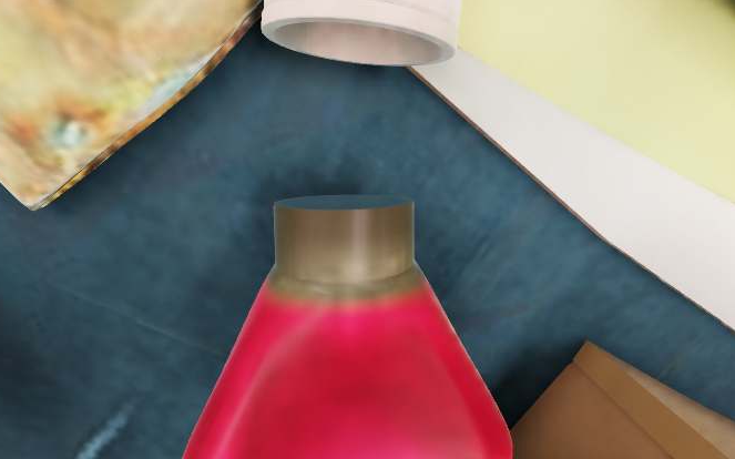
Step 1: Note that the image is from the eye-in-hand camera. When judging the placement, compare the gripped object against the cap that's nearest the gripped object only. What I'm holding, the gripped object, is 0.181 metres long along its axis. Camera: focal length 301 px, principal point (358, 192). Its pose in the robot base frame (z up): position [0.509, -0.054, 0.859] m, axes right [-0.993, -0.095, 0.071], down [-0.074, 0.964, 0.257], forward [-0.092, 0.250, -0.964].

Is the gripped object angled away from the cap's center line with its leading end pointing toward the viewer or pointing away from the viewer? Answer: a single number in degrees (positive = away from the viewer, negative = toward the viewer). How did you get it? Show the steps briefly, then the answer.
If it were straight, the gripped object would be seen about 106° from end-on
It's seen about 96° from end-on
Its tail end leans 106 - 96 = 10° toward the viewer, so its leading end points away from the viewer
Answer: +10
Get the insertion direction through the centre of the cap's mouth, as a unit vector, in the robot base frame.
[-0.01, -1.00, 0.00]
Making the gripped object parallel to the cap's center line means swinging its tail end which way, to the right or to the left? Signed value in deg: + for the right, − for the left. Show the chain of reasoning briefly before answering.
Leading end at (344, 200)
50 mm back along its center line: (347, 385)
If it were straight, that would be at (328, 361)
The difference has a component of 20.3 px to the right
At about 3.54 px/mm, that's 20.3 / 3.54 = 5.7 mm
Its tail end leans asin(5.7 / 50) = 7° that way, so its leading end points to the left
Answer: -7
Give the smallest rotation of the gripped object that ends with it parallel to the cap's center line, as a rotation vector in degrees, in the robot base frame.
[-10, 0, -6]
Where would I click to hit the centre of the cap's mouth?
(359, 48)
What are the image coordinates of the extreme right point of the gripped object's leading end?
(412, 199)
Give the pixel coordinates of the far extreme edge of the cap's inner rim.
(357, 62)
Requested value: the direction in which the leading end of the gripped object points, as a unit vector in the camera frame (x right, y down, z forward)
[-0.01, -1.00, -0.08]
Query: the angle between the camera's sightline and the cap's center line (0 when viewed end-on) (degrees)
79°
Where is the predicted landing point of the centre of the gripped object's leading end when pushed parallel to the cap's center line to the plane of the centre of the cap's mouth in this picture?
(359, 48)
